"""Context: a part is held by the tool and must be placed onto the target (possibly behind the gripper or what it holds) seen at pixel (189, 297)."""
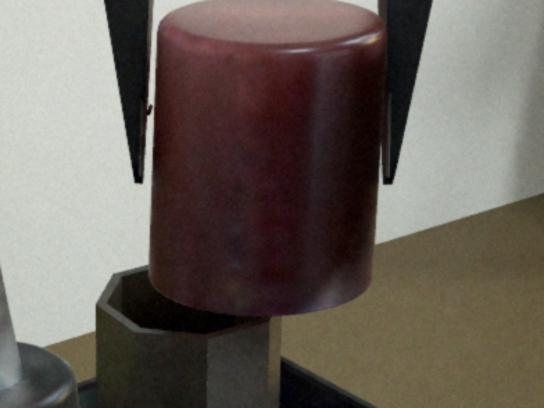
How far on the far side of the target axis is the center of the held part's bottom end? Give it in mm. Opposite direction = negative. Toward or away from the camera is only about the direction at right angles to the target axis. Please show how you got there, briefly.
Leading end at [260, 277], target at [189, 297]
Gap along the axis ≈ 6.0 mm
Pushed straight on, it lands at [259, 316]
Its miss has a component of 18.0 px to the near side
Scale that way ≈ 3.12 px/mm
Offset = 18.0 / 3.12 = 5.8 mm
So: -5.8
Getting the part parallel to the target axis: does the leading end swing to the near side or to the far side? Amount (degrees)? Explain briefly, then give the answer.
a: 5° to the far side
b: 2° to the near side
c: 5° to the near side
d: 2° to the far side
If it were straight, the part would be seen about 65° from end-on
It's seen about 70° from end-on
Its tail end leans 70 - 65 = 5° to the far side, so its leading end points to the near side
So: a
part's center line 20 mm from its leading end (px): [263, 137]
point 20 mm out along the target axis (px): [190, 166]
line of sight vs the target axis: 64°
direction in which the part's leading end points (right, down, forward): [-0.01, 0.96, 0.27]
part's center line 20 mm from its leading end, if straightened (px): [263, 142]
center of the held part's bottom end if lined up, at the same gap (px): [189, 258]
